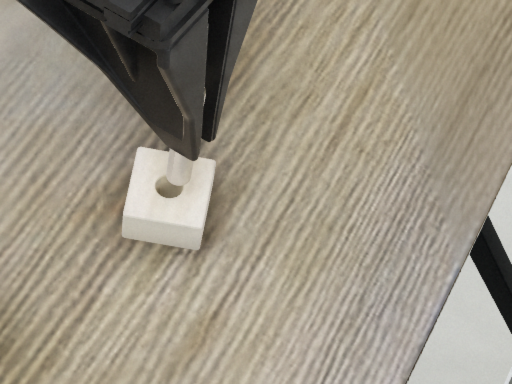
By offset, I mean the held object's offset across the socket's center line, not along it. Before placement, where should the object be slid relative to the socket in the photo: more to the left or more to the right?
It should be slid more to the left.

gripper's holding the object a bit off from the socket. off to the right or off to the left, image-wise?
to the right

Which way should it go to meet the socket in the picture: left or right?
Left

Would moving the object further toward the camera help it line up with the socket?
No
